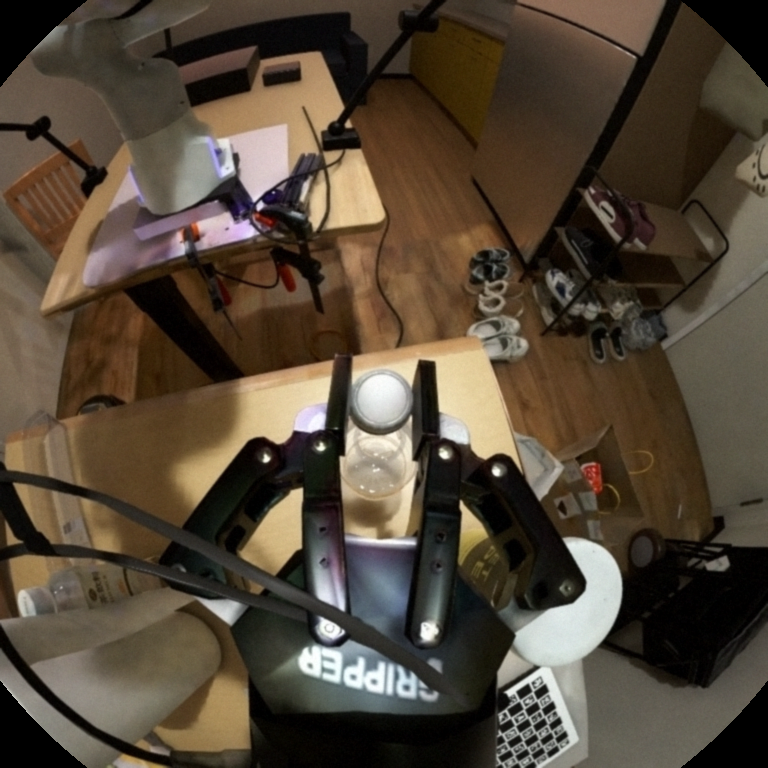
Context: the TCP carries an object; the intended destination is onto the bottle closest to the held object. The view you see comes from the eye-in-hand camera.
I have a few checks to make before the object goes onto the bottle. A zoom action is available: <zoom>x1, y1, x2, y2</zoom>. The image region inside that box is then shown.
<zoom>300, 340, 430, 470</zoom>
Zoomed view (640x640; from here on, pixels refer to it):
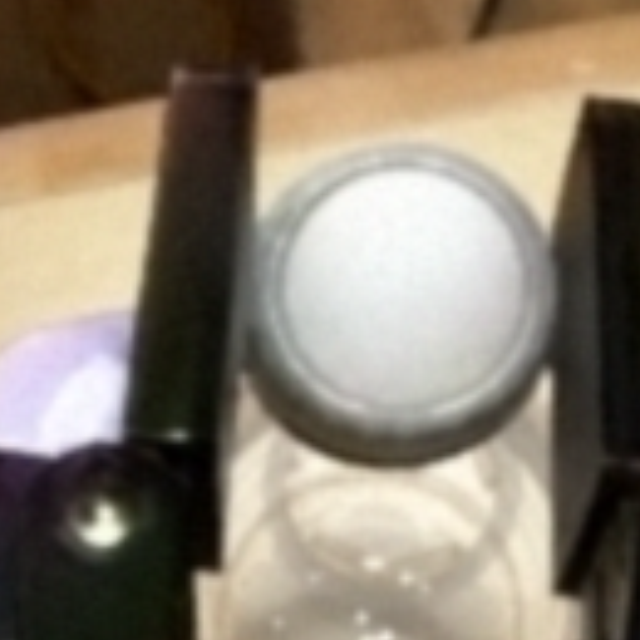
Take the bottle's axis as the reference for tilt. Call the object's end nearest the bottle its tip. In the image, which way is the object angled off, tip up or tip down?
Tip up
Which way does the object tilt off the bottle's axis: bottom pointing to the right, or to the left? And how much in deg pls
Left, 1°
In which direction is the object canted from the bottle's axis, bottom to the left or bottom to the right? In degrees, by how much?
Left, 1°
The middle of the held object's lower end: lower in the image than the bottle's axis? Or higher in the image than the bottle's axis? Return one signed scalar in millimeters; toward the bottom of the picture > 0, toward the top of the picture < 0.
-5.1
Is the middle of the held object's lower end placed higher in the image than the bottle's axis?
Yes
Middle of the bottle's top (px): [394, 469]
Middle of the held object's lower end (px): [395, 309]
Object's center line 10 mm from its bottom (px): [402, 290]
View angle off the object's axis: 10°
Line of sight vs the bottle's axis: 12°
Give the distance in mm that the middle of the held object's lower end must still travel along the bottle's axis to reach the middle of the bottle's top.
Can't tell exactly when looking along the axis: roughly 36 to 57 mm. A look from the side would settle it.
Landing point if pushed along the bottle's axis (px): [381, 427]
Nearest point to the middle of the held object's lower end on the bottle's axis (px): [413, 363]
